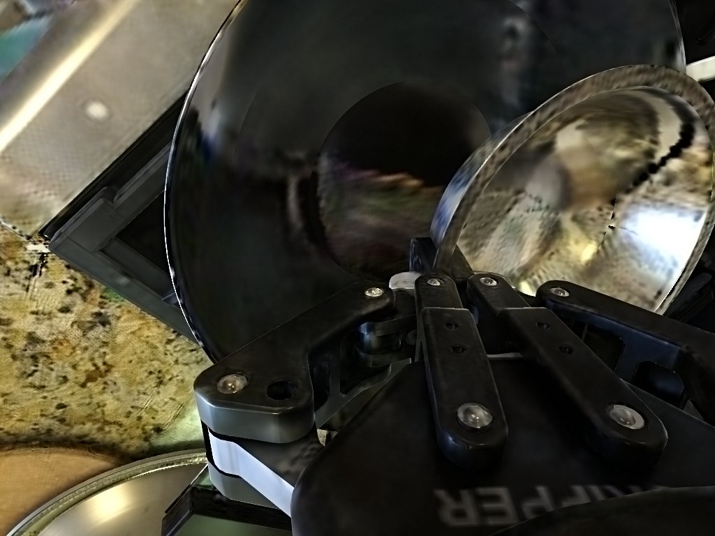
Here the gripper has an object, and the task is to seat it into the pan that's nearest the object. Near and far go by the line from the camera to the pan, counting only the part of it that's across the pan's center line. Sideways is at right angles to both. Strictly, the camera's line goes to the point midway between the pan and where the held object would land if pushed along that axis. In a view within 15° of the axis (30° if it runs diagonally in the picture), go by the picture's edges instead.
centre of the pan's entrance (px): (461, 231)
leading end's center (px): (505, 219)
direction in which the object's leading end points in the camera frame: [-0.35, -0.43, 0.83]
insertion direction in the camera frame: [-0.35, -0.45, 0.82]
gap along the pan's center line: 7.1 mm
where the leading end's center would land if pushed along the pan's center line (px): (496, 214)
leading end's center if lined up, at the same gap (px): (469, 236)
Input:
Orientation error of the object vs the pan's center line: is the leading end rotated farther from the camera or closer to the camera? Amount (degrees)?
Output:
0 deg
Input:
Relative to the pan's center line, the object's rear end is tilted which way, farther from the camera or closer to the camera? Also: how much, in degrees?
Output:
0 deg
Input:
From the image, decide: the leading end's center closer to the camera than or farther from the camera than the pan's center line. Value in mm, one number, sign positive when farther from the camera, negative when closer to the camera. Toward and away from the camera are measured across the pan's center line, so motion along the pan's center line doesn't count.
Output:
12.8
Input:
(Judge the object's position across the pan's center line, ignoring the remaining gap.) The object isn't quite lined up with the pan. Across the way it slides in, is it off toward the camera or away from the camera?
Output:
away
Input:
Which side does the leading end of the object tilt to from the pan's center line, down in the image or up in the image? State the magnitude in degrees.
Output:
down, 1 deg
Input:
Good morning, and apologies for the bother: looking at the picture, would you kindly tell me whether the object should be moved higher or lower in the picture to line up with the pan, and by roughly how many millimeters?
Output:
Lower, by 15.5 mm
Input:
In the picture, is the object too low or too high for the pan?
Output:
It's too high in the picture.
